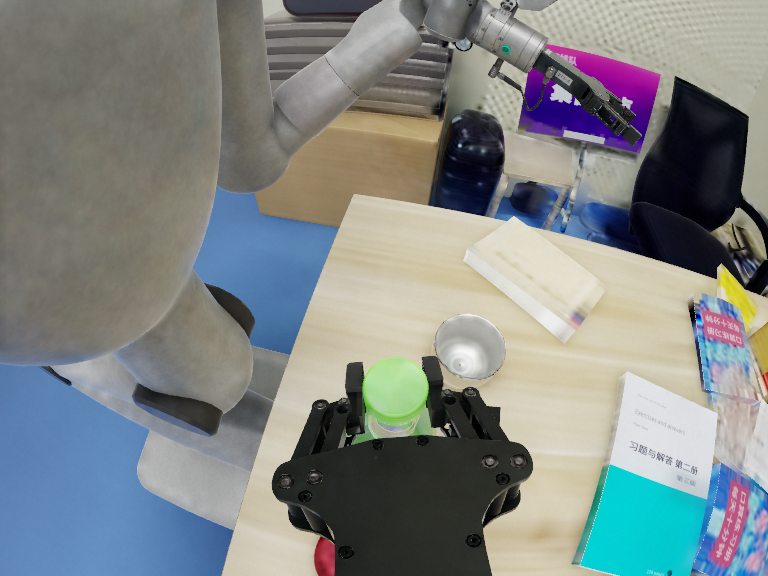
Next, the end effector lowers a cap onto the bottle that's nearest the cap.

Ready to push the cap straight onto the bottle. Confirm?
Not yet. Tilt the cap's upper end 4° right and 3° farther from the camera, pivoting on its bottom. Shift the cap 2 mm right and 5 mm closer to the camera. Then slide it straight on.
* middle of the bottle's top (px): [395, 410]
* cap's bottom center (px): [395, 396]
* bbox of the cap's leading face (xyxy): [364, 368, 426, 426]
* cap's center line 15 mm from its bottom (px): [394, 387]
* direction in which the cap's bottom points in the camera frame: [0.05, 0.56, 0.83]
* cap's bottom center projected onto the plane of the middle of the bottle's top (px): [394, 401]
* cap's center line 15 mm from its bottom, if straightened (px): [397, 386]
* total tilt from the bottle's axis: 5°
